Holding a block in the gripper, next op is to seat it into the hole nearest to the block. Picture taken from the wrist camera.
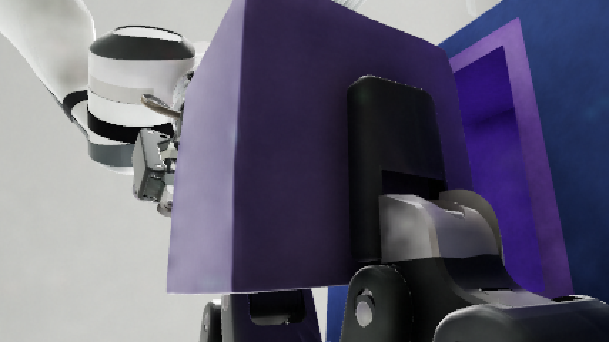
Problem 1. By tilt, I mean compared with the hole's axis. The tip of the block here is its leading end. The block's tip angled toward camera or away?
away
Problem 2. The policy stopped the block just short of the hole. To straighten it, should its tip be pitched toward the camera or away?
Its tip should be pitched toward the camera.
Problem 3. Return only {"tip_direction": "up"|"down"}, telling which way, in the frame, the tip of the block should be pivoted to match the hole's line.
{"tip_direction": "down"}
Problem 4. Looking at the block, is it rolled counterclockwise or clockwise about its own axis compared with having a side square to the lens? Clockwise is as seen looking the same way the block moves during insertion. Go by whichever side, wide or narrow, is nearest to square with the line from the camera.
counterclockwise
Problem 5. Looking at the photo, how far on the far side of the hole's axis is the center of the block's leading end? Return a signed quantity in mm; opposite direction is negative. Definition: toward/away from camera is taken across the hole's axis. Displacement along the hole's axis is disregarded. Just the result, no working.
10.4
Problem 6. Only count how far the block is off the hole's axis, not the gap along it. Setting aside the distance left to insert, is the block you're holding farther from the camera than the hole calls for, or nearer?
Farther
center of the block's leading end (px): (393, 175)
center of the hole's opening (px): (429, 180)
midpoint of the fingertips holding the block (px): (315, 123)
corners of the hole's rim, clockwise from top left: (367, 122), (503, 42), (554, 292), (368, 294)
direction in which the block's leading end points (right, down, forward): [0.86, 0.15, 0.49]
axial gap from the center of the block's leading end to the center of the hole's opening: 5.1 mm
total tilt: 7°
